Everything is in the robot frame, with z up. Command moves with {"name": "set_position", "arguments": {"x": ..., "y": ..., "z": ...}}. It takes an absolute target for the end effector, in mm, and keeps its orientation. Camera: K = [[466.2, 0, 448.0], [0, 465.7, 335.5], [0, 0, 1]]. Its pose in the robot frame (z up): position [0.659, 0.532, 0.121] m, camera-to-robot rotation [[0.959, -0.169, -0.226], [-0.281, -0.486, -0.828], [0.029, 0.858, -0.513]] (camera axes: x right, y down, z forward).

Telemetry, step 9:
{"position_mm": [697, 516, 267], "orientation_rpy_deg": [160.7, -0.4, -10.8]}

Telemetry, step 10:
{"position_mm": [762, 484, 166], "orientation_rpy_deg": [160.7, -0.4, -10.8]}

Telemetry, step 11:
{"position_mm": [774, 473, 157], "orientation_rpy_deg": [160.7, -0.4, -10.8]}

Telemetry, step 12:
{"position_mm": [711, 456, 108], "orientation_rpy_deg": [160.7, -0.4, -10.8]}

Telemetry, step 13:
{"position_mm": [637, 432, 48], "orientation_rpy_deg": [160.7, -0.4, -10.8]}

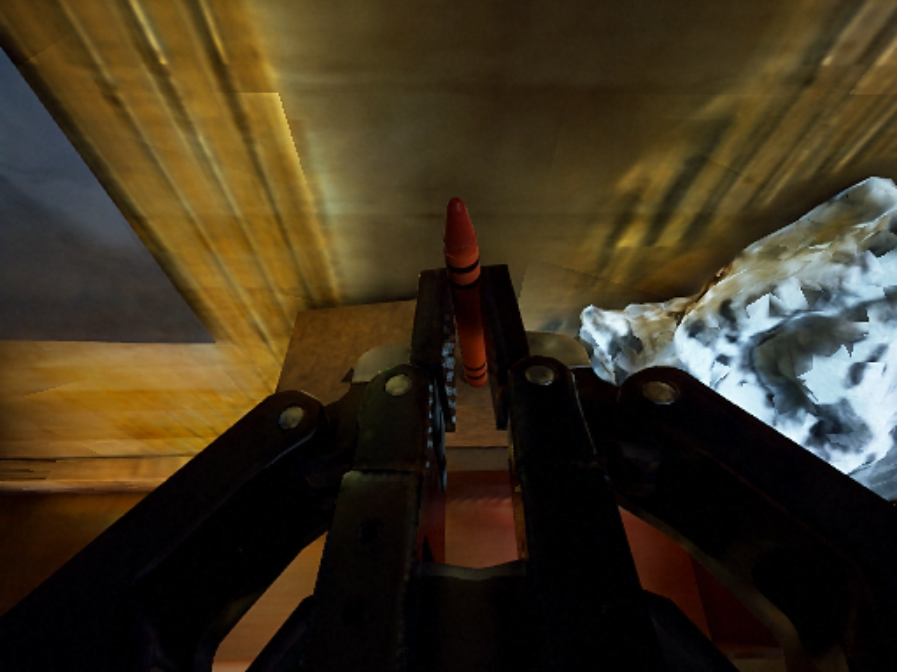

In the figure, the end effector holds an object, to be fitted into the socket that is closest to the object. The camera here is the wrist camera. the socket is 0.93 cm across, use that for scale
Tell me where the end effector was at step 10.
[762, 484, 166]

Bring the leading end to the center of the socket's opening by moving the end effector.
{"name": "set_position", "arguments": {"x": 634, "y": 430, "z": 44}}
